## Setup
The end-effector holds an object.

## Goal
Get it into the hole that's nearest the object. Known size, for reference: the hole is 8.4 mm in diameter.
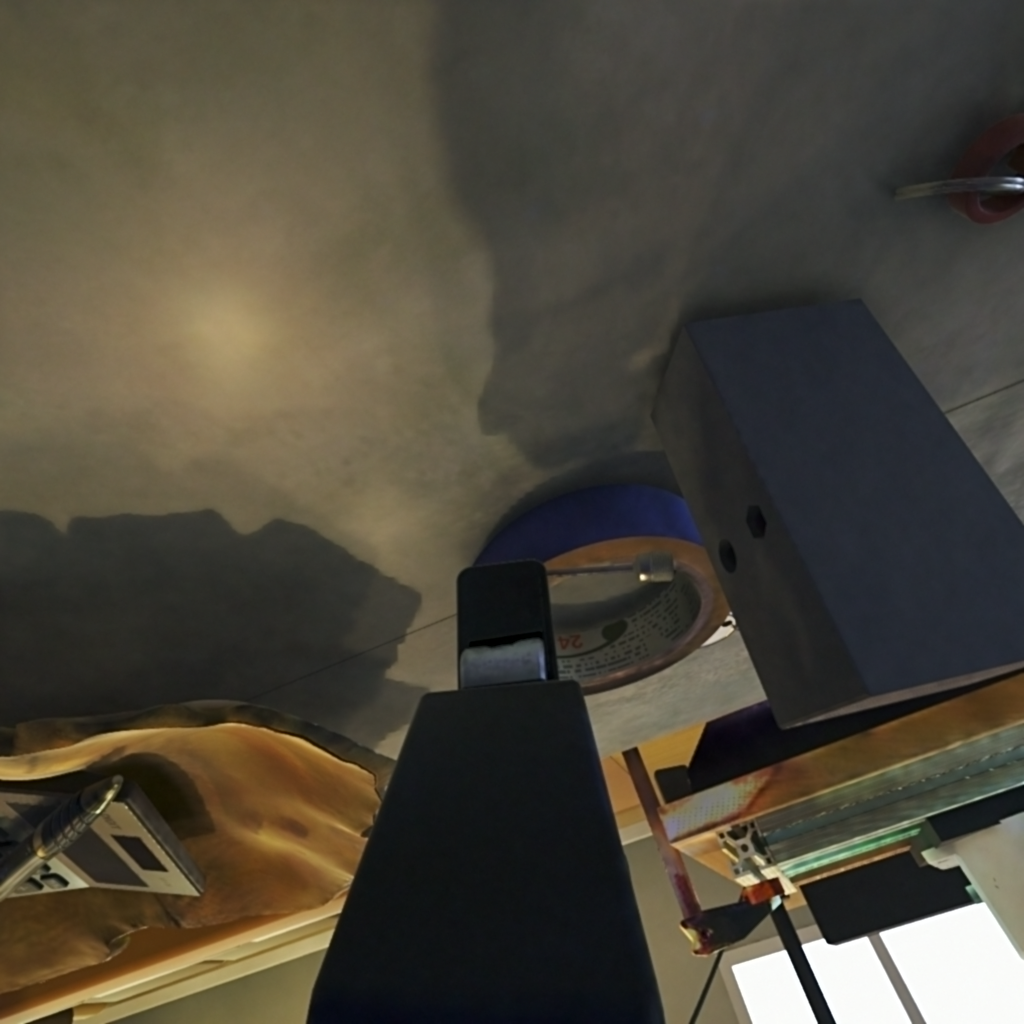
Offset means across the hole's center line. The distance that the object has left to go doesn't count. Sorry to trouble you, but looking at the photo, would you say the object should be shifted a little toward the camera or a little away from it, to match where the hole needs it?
toward
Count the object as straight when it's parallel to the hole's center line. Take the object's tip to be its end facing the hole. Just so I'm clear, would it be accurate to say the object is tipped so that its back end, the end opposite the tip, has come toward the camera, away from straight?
No
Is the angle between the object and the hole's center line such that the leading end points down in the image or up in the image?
Down
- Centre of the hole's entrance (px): [727, 556]
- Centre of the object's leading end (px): [671, 565]
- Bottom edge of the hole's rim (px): [731, 573]
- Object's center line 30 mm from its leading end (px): [549, 573]
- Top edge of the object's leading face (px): [669, 550]
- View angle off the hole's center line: 64 deg
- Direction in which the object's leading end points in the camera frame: [0.99, -0.08, -0.09]
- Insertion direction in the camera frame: [0.98, -0.17, 0.12]
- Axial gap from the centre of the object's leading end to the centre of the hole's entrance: 12.1 mm
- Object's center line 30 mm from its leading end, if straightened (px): [553, 588]
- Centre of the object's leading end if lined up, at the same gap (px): [679, 565]
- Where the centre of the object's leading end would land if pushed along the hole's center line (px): [717, 556]
